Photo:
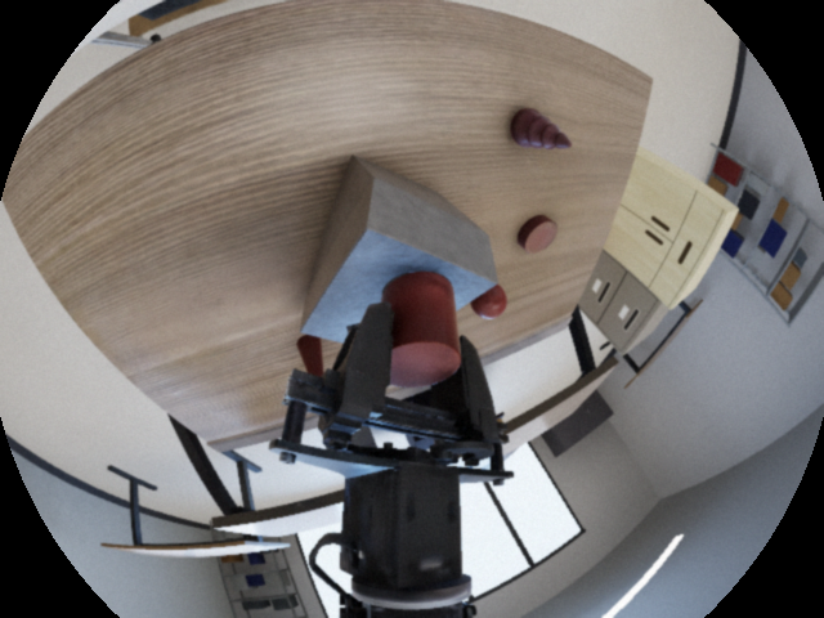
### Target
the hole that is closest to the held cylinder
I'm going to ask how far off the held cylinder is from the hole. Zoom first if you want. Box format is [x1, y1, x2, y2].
[300, 210, 480, 390]
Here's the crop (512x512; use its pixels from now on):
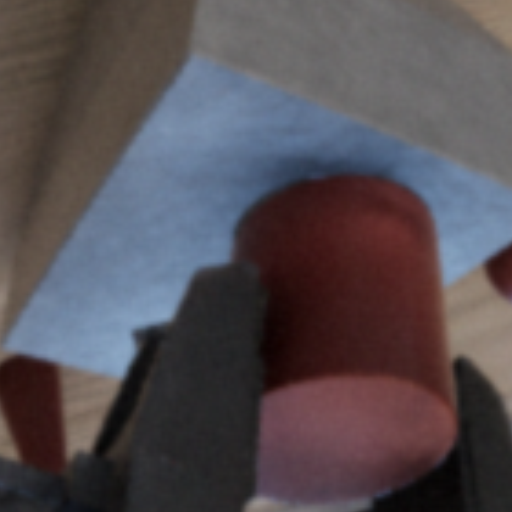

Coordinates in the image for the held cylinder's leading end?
(332, 254)

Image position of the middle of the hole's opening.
(330, 236)

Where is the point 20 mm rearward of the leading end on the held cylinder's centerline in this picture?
(334, 342)

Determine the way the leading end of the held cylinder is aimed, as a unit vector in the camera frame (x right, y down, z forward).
[-0.01, -0.75, 0.66]

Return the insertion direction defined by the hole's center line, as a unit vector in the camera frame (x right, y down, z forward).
[0.00, -0.87, 0.49]

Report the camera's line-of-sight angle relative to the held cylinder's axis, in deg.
47.1

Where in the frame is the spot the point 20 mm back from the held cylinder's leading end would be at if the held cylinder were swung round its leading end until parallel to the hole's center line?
(333, 355)

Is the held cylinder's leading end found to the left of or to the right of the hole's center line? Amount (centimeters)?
0.02 cm right

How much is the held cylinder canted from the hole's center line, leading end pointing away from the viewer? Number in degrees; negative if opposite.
11.5

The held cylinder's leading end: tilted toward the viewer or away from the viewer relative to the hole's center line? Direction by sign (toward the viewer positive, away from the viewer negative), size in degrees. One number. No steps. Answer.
-11.5

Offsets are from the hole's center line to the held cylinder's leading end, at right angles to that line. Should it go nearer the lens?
No

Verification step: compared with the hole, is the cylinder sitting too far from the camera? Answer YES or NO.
NO

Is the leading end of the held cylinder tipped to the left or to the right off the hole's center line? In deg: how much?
0.5 degrees left
